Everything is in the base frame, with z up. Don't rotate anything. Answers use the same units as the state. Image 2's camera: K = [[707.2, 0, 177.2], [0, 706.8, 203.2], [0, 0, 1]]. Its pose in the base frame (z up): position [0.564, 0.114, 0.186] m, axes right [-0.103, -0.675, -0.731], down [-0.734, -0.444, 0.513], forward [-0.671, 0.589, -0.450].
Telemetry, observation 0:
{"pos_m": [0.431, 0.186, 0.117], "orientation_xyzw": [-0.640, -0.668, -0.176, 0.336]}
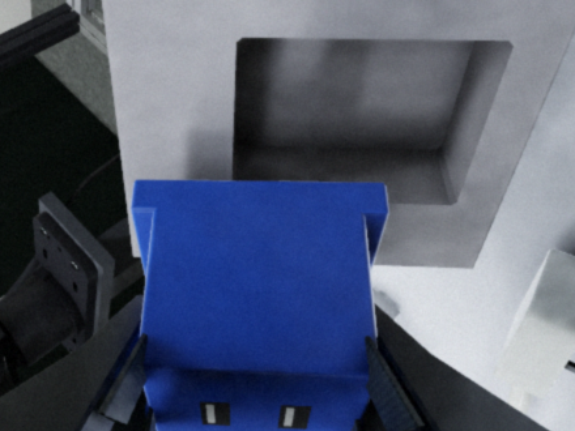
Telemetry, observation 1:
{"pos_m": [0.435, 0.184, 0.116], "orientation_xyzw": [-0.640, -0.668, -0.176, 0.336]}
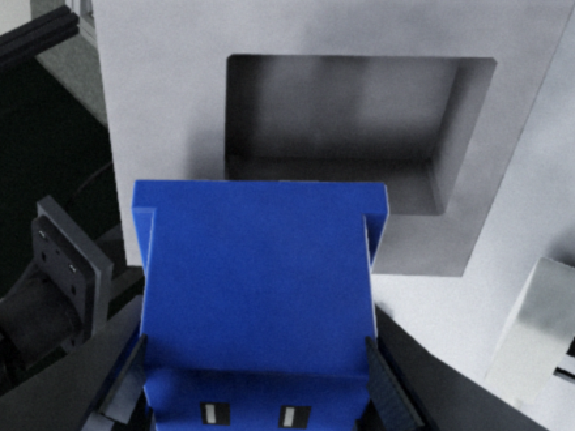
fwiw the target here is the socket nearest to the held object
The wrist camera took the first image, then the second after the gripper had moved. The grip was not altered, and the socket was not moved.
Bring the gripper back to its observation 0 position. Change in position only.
[-0.004, 0.002, 0.001]
